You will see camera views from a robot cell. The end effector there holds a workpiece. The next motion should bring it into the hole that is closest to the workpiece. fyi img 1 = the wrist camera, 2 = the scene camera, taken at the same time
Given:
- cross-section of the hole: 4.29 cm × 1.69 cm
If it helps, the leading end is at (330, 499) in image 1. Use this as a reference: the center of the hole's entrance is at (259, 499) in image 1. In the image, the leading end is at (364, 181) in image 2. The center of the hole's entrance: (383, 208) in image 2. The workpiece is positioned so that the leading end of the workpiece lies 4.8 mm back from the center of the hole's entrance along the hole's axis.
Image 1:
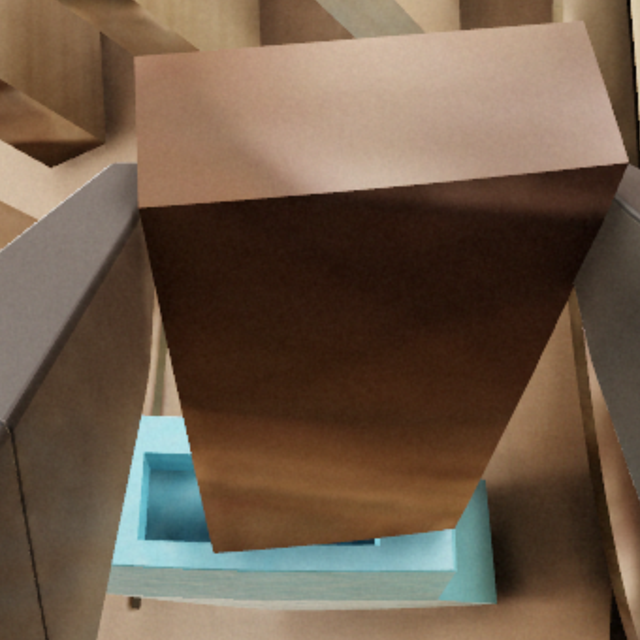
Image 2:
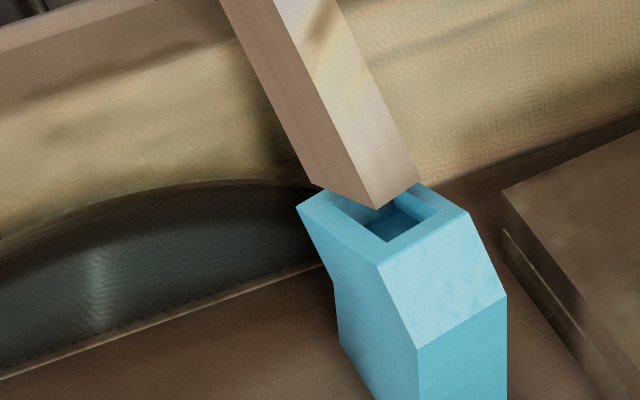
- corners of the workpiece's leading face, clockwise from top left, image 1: (207, 468), (441, 445), (454, 528), (213, 553)
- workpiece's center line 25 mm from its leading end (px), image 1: (336, 455)
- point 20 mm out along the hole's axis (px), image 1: (257, 466)
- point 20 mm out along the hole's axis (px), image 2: (355, 148)
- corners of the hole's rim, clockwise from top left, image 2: (332, 204), (381, 175), (438, 211), (386, 243)
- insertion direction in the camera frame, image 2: [0.41, 0.83, 0.38]
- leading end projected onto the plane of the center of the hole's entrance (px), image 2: (371, 195)
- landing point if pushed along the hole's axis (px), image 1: (329, 507)
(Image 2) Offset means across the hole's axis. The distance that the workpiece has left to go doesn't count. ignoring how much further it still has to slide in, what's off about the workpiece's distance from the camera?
it's too far
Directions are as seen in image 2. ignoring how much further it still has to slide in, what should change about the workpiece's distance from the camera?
make it closer
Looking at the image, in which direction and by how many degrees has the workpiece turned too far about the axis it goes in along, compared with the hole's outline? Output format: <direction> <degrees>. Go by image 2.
counterclockwise 6
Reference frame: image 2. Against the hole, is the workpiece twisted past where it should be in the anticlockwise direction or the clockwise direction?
anticlockwise
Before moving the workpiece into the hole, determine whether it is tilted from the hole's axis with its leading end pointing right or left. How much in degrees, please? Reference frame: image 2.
right, 1°
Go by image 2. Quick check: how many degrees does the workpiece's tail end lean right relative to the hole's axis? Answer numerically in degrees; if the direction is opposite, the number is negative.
-1
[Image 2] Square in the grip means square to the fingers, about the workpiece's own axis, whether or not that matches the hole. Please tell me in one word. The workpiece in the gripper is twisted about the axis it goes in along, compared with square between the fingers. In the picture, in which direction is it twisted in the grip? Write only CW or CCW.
CCW
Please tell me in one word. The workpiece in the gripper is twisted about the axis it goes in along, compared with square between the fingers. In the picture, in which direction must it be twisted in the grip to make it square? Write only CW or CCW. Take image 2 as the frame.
CW
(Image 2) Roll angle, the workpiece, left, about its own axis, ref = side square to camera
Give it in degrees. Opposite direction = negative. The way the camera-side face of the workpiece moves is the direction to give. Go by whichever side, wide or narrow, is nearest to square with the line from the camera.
-19
